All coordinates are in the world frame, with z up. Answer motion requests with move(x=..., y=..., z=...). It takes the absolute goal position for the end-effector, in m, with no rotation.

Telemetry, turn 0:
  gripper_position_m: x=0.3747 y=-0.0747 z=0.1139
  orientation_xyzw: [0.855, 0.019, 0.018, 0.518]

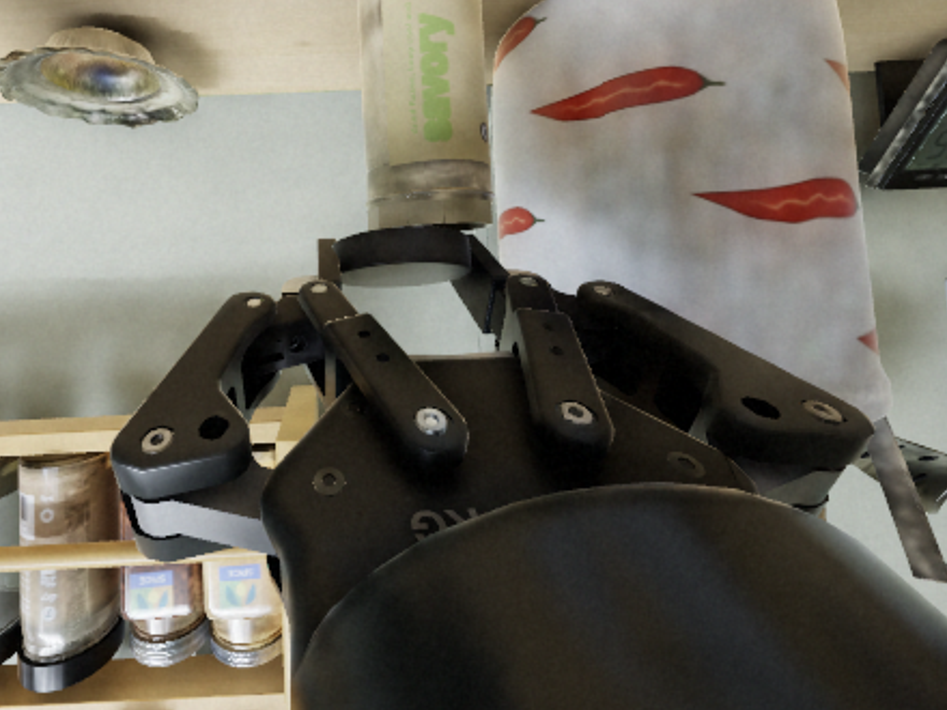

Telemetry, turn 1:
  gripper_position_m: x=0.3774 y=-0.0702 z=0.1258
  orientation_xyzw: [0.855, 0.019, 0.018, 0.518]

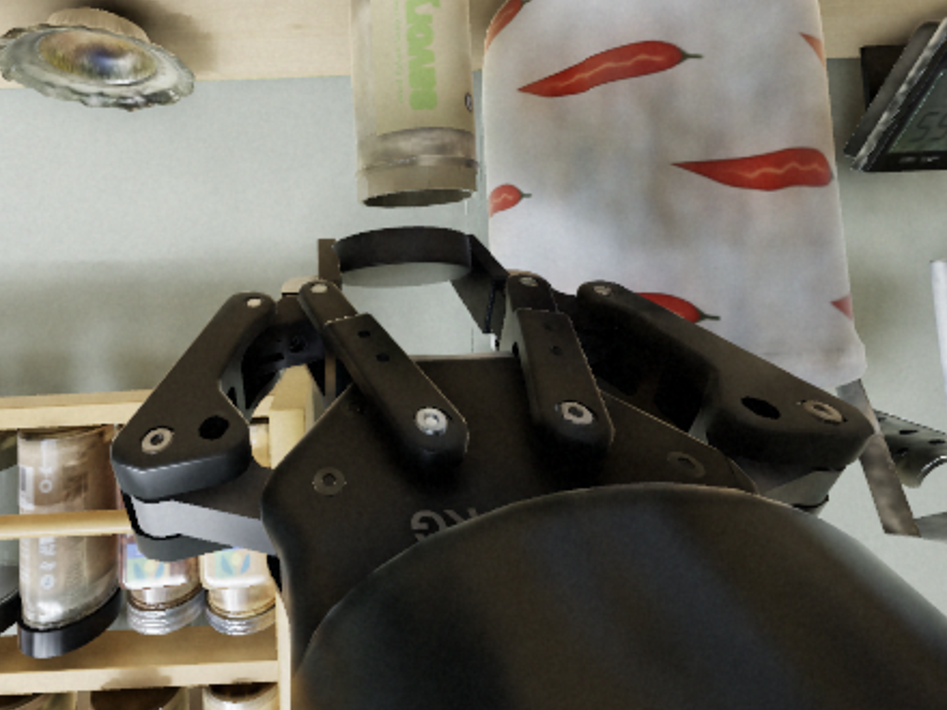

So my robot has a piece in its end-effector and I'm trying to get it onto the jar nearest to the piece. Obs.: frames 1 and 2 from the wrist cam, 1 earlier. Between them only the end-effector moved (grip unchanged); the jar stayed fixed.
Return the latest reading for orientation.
[0.855, 0.019, 0.018, 0.518]
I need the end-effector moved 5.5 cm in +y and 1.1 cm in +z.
move(x=0.3774, y=-0.0152, z=0.1368)
